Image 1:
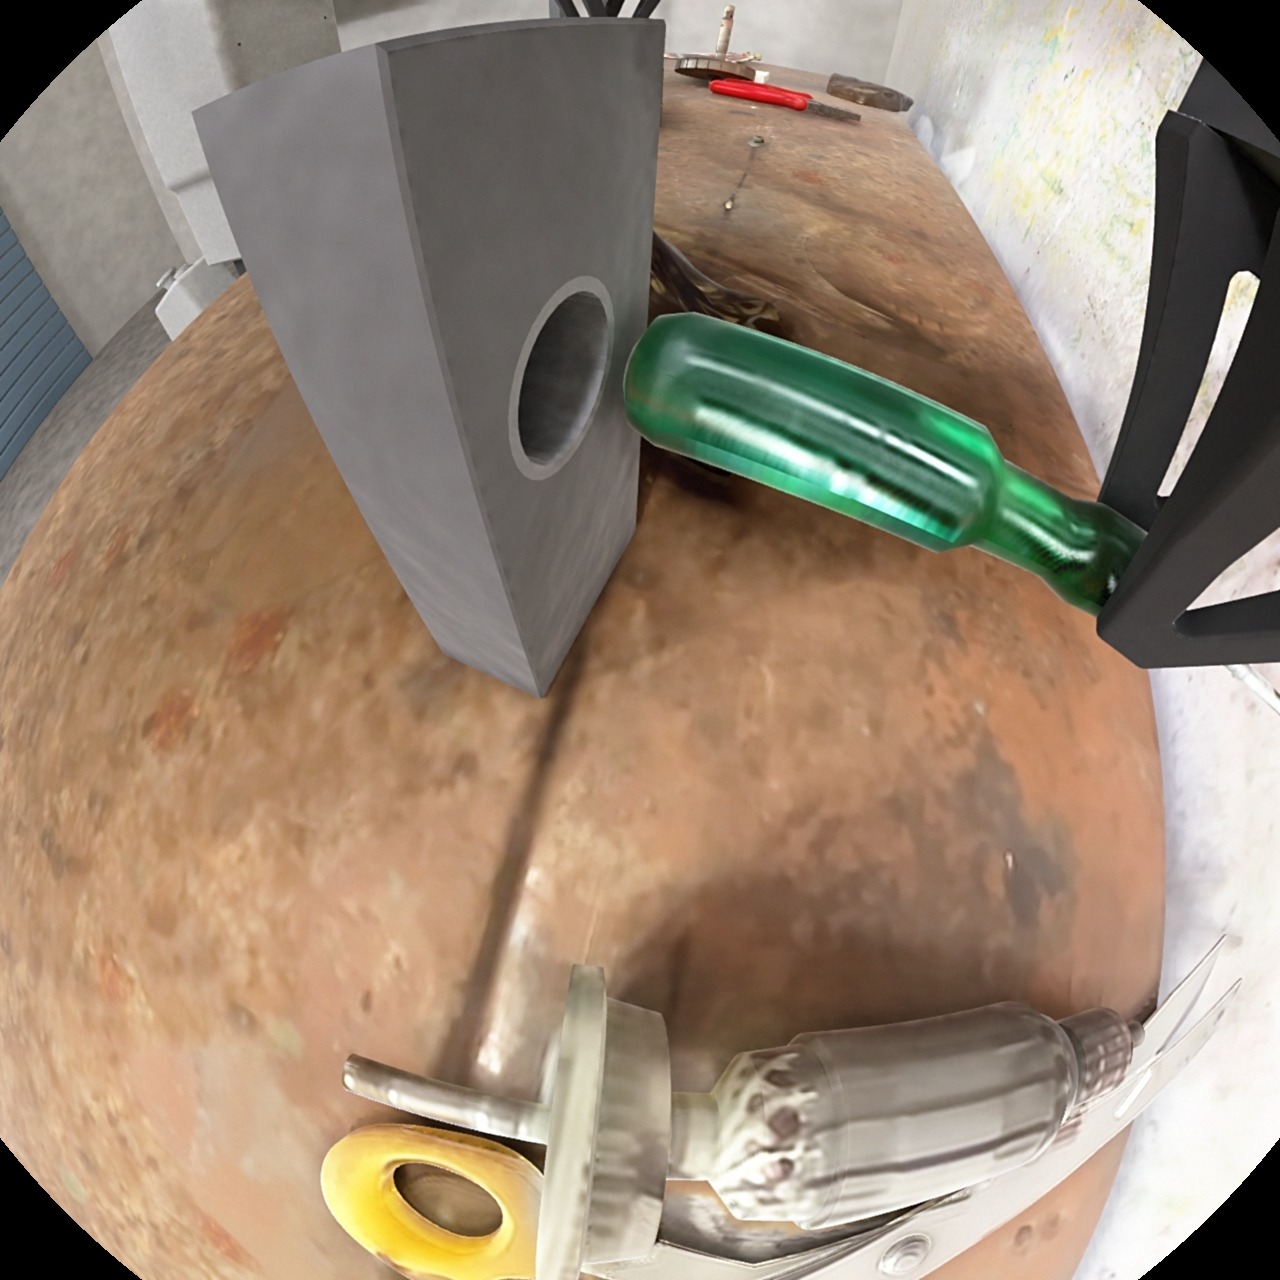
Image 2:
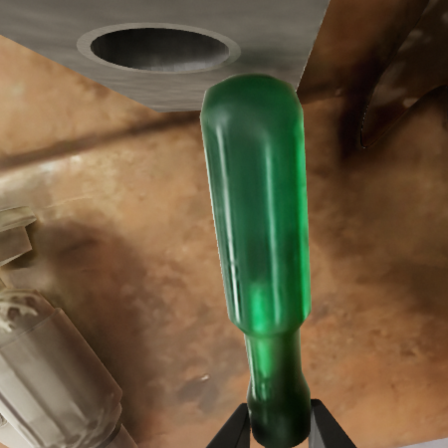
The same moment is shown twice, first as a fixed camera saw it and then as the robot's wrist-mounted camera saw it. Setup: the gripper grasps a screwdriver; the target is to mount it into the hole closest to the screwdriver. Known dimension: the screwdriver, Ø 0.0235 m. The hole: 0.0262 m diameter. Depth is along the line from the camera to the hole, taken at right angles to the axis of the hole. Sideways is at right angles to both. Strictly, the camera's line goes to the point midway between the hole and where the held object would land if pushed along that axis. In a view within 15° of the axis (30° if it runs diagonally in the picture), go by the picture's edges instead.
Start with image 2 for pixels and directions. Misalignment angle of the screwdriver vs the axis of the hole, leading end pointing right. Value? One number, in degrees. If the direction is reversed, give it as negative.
-1
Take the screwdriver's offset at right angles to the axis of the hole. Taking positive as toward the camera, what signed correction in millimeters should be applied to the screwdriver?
+4.8 mm
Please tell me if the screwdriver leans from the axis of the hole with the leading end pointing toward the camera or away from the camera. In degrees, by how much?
toward, 1 degree
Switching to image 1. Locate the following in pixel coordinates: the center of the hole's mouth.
x=567, y=379
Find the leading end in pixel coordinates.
x=632, y=366
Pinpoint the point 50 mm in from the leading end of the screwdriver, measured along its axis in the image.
x=920, y=469
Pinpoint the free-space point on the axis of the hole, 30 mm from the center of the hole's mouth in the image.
x=773, y=443
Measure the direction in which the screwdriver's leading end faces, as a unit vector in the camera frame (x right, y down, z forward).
[-0.92, -0.36, 0.13]
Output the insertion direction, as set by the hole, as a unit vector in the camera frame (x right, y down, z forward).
[-0.92, -0.37, 0.15]
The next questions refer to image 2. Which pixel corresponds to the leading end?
x=248, y=75
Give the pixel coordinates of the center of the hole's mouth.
x=164, y=53
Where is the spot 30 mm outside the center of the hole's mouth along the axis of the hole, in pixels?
x=184, y=205
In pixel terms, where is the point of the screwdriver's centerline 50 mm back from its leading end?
x=266, y=285
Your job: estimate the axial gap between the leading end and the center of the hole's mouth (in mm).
3.1 mm
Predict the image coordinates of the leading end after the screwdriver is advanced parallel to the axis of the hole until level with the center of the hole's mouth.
x=247, y=60
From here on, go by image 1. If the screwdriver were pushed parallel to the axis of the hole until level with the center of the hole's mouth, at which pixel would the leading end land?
x=616, y=361
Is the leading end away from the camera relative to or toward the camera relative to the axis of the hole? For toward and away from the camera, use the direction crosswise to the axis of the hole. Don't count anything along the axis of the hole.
away
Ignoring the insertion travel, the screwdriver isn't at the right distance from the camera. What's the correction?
Bring it closer to the camera.
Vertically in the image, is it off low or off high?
High
